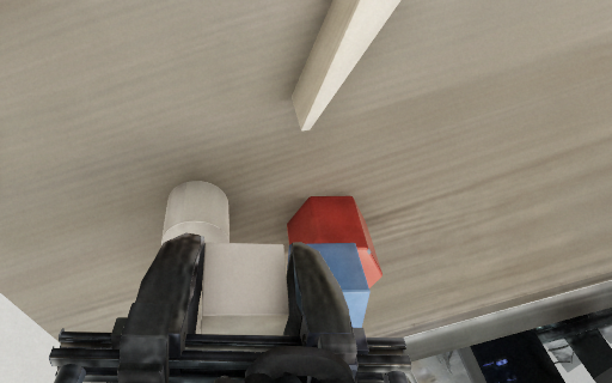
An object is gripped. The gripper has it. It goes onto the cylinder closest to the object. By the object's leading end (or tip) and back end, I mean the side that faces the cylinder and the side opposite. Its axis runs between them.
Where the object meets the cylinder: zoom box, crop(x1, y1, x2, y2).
crop(130, 133, 380, 383)
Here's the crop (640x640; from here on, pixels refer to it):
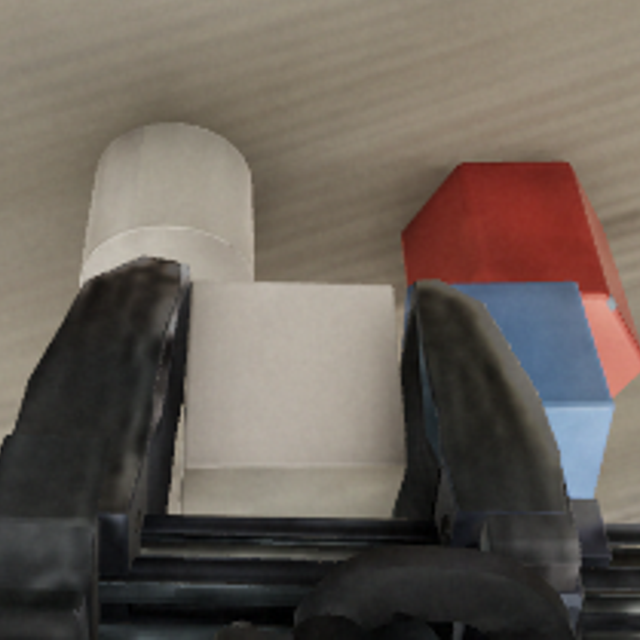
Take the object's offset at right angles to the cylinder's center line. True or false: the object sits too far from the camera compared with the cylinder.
False
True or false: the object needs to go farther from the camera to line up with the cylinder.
True
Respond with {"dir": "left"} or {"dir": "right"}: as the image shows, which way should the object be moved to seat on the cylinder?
{"dir": "left"}
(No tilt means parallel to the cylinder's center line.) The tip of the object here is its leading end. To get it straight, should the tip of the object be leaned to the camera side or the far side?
Lean it 10° to the far side.
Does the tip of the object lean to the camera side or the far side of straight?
It leans to the camera side, by 10°.
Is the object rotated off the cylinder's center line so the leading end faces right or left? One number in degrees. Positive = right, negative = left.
0
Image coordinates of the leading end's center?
[276, 397]
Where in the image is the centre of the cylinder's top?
[168, 288]
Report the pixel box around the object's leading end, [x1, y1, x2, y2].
[179, 279, 394, 490]
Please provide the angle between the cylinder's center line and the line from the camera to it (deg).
44
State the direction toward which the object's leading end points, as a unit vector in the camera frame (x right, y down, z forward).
[-0.10, -0.74, 0.67]
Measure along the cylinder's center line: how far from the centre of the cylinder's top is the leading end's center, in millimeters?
28 mm
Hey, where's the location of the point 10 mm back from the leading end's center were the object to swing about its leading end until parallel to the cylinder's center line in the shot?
[277, 447]
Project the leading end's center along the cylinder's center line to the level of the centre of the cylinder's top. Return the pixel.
[273, 275]
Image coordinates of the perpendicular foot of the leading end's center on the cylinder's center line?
[159, 411]
